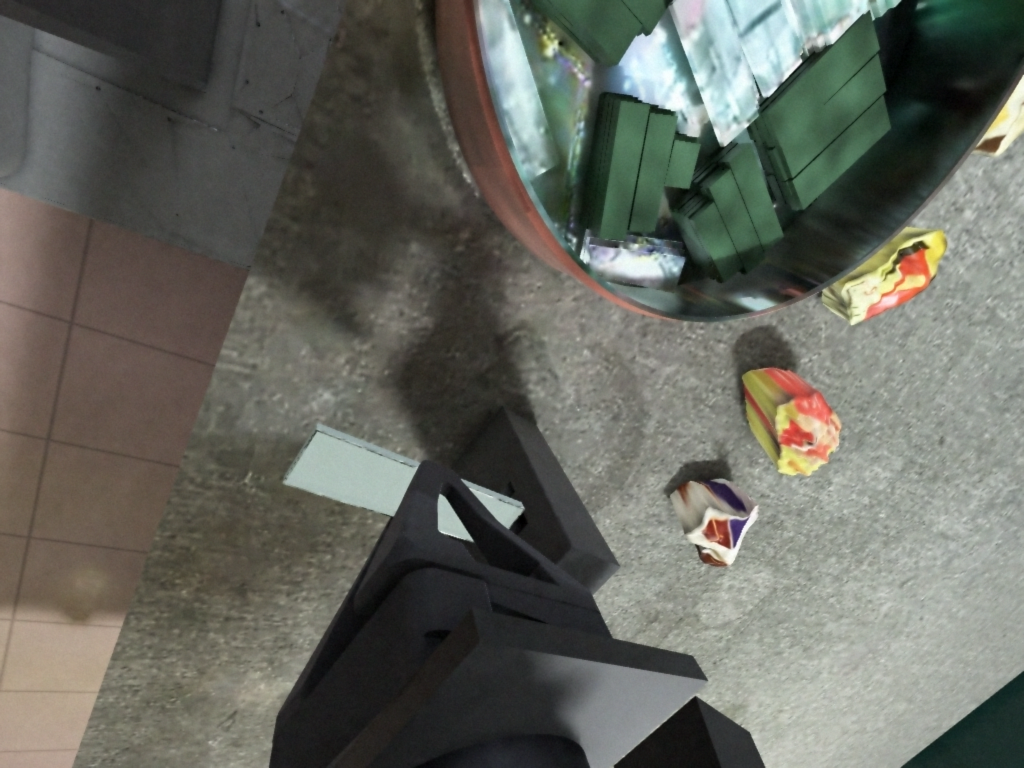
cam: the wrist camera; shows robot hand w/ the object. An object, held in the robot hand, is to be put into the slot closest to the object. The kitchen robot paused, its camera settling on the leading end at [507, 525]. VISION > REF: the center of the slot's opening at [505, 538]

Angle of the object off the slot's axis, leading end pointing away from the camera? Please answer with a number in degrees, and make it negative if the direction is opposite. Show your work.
If it were straight, the object would be seen about 54° from end-on
It's seen about 54° from end-on
Its rear end leans 54 - 54 = 0°
So: 0
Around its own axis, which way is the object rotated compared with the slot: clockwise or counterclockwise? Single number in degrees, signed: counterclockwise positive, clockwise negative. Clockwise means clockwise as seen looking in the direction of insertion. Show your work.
Across its leading end, its midline runs from [492, 544] to [523, 505]
Matched to the slot, that would run from [491, 544] to [523, 506]
So it's rolled about 1° counterclockwise
So: +1
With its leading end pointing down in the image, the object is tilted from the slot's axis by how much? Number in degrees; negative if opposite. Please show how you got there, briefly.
Leading end at [507, 525]
50 mm back along its center line: [413, 492]
If it were straight, that would be at [415, 487]
The difference has a component of 5.7 px down in the image
At about 2.57 px/mm, that's 5.7 / 2.57 = 2.2 mm
Its rear end leans asin(2.2 / 50) = 3° that way, so its leading end points up in the image
So: -3
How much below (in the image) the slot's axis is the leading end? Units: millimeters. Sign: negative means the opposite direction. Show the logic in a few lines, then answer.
Leading end at [507, 525], slot at [505, 538]
Gap along the axis ≈ 1.6 mm
Pushed straight in, it lands at [510, 526]
Its miss has a component of 12.8 px up in the image
Scale that way ≈ 2.27 px/mm
Offset = 12.8 / 2.27 = 5.6 mm
So: -5.6
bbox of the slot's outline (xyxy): [485, 510, 527, 567]
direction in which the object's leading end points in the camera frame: [0.76, 0.43, 0.49]
